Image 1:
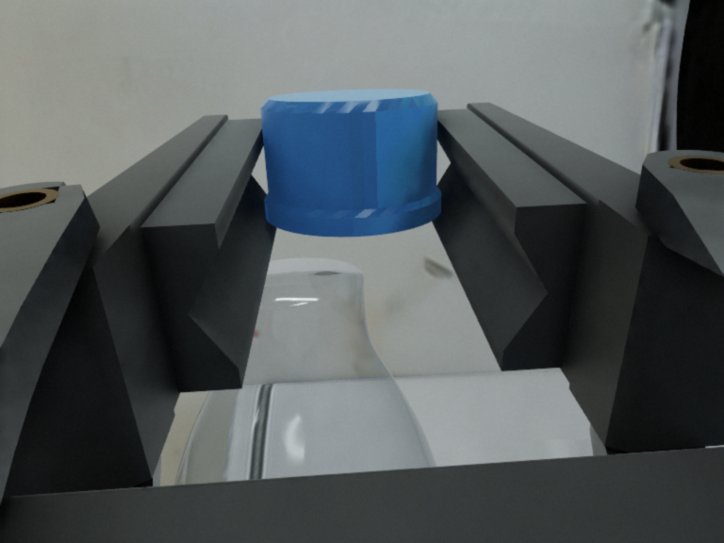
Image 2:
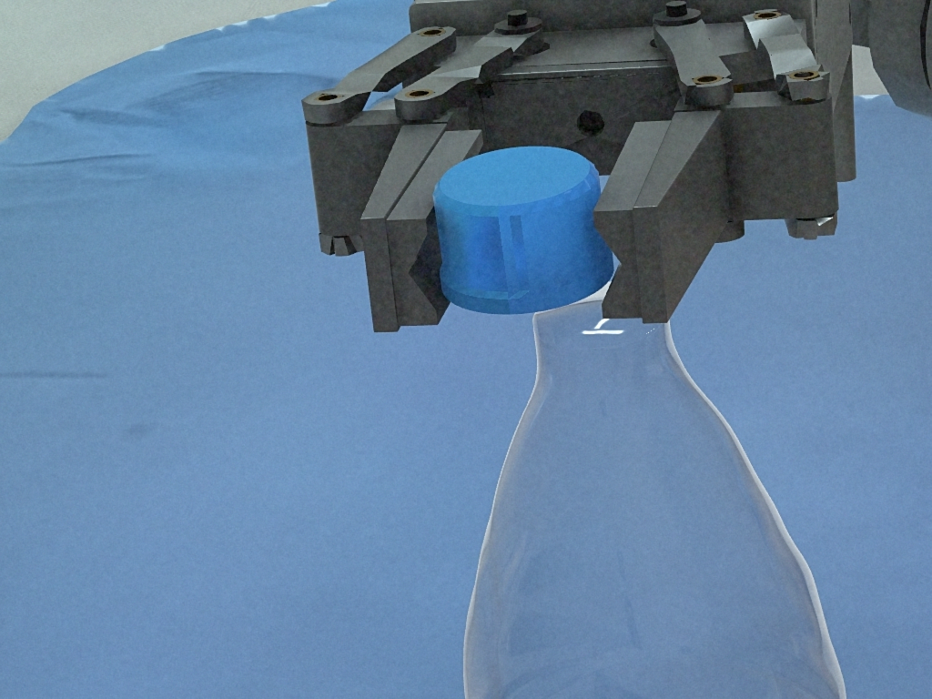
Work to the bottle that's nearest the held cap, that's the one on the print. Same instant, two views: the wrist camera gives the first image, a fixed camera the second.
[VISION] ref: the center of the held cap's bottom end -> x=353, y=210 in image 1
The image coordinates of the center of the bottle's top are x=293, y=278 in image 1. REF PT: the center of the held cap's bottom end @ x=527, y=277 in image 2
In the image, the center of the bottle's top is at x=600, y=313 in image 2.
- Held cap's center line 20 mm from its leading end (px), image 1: x=348, y=99
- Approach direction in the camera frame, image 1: [0.04, 0.95, 0.32]
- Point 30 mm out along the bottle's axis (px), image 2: x=581, y=171
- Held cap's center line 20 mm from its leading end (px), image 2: x=515, y=179
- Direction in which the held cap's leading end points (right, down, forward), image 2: [0.13, 0.90, 0.42]
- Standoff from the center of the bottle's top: 0.011 m
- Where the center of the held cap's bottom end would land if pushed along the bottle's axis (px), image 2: x=535, y=328
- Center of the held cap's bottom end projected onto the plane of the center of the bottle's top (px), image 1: x=355, y=266

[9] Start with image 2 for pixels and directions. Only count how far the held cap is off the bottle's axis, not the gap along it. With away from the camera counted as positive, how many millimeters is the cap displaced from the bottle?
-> -3 mm

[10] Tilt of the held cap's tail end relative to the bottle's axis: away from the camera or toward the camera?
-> Away
